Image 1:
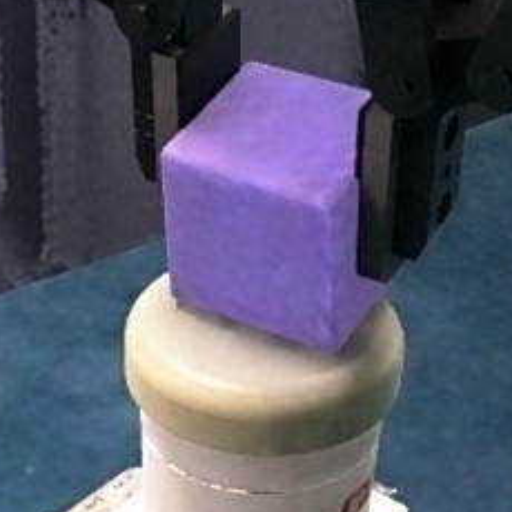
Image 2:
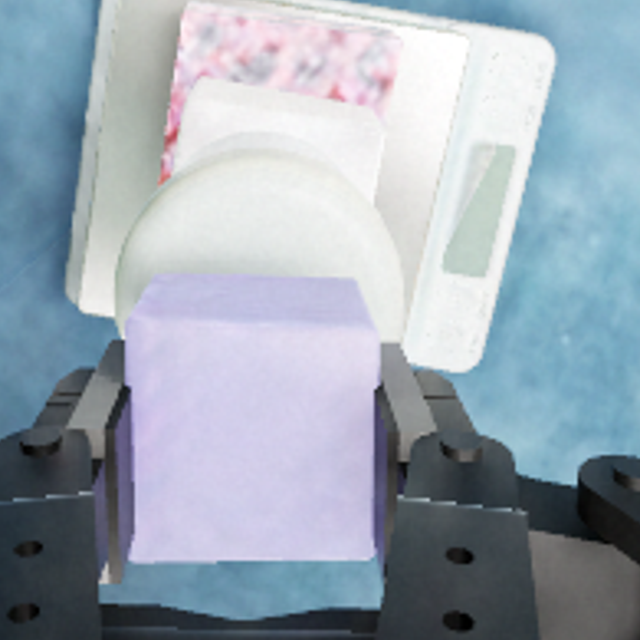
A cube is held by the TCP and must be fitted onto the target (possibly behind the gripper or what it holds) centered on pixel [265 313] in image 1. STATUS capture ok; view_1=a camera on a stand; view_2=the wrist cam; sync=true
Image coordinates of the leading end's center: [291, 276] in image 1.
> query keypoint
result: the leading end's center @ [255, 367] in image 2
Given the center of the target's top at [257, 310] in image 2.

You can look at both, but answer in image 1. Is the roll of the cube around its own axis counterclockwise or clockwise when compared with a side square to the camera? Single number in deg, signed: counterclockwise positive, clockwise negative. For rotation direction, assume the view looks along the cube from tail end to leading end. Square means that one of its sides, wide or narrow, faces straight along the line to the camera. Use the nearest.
-26.6

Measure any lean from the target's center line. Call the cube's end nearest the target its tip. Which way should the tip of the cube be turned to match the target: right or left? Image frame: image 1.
Left

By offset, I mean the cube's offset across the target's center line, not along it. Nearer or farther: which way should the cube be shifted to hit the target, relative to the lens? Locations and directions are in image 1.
Nearer

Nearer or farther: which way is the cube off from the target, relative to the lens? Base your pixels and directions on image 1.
Farther

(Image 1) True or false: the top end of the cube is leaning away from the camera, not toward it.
False

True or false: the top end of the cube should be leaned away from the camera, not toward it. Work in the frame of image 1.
True

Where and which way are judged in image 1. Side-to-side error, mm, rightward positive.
4.6 mm

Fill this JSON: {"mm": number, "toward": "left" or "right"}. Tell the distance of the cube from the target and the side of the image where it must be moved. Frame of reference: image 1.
{"mm": 4.6, "toward": "left"}
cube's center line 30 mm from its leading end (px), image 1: [289, 151]
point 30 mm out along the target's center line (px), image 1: [272, 178]
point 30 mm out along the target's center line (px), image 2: [255, 385]
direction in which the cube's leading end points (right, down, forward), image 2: [0.04, -0.11, 0.99]
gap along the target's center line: 3.1 mm
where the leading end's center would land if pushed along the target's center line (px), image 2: [255, 360]
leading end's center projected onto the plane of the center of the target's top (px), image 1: [290, 289]
